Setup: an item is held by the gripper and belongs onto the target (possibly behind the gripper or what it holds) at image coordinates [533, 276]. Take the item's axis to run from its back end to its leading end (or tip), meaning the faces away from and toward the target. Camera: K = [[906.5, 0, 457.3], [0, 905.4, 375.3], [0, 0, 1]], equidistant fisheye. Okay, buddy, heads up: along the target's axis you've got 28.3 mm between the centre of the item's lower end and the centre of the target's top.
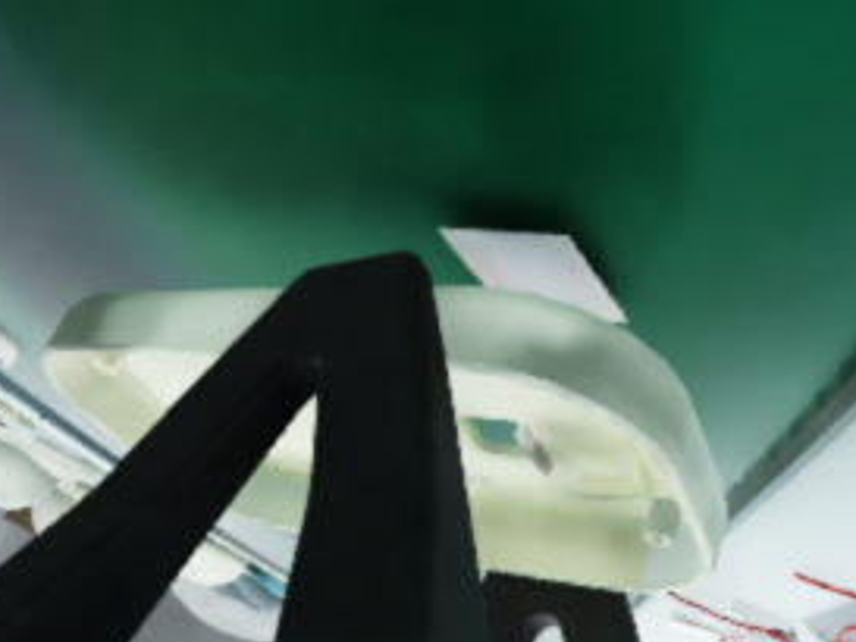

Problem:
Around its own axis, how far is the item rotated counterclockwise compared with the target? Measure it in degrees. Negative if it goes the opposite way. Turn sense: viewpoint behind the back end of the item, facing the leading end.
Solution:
-1.8

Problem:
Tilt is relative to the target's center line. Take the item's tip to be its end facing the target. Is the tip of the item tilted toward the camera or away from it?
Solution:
away

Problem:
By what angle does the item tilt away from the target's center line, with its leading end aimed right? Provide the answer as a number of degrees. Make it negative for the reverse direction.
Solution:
-0.7

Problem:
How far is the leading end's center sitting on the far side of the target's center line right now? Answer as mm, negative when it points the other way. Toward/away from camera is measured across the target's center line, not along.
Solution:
-1.5

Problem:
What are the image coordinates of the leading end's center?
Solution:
(365, 402)

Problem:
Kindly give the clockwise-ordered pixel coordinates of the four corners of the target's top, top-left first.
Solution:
(436, 229), (569, 234), (626, 323), (504, 310)

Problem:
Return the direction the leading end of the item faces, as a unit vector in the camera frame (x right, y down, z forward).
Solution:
[0.33, -0.83, 0.46]

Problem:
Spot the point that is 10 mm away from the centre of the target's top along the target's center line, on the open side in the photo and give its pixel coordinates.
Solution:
(510, 334)

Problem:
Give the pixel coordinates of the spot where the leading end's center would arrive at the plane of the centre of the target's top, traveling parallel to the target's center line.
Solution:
(441, 232)

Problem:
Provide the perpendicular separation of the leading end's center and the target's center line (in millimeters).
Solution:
15.2 mm
